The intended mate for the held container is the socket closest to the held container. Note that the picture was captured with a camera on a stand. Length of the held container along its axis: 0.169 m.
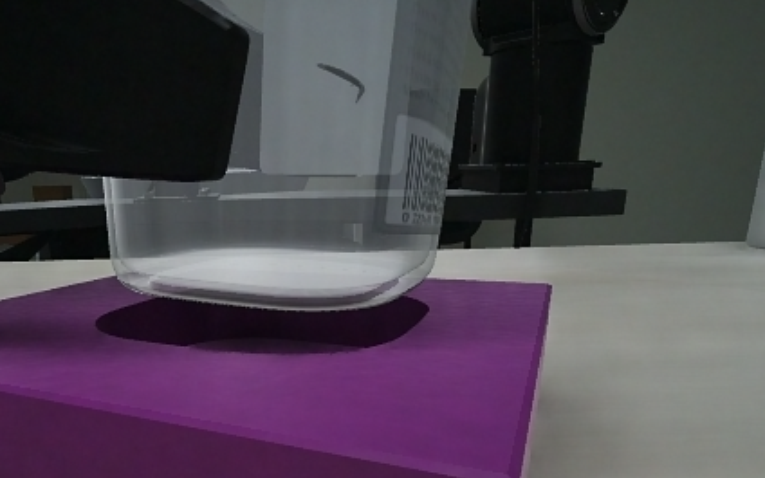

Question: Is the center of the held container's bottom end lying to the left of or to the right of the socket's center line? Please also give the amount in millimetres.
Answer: 2.3 mm right

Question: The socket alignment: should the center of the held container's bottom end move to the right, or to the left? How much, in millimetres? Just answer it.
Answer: 2.3 mm left

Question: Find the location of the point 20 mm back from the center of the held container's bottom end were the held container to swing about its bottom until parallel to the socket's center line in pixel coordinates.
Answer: [275, 183]

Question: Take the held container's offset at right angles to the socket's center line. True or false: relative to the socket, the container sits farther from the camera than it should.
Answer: True

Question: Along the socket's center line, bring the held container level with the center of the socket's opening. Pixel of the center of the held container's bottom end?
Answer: [276, 307]

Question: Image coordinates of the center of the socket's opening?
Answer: [265, 310]

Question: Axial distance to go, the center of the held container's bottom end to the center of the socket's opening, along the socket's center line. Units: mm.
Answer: 5.5 mm

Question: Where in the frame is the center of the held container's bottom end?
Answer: [276, 281]

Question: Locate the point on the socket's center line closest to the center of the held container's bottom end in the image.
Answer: [265, 284]

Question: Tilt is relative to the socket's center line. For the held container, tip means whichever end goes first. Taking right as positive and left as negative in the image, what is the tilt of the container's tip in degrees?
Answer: -2°
